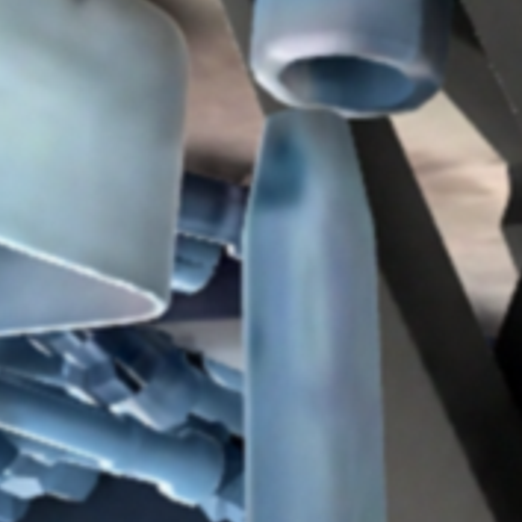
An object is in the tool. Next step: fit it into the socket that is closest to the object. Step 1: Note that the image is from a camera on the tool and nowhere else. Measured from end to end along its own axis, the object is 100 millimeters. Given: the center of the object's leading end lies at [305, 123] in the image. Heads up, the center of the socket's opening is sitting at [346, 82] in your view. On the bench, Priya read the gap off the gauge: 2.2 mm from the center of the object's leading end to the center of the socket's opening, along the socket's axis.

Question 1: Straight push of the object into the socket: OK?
Not yet. Tilt the object's back end 6 degrees to the left, pivoting on its leading end. Shift the object 2.9 mm to the right and 3.9 mm toward the viewer. Then slide it straight in.
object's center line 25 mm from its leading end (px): [313, 433]
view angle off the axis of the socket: 68 degrees
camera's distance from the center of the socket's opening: 12.4 cm
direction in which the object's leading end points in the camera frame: [-0.03, -0.98, 0.21]
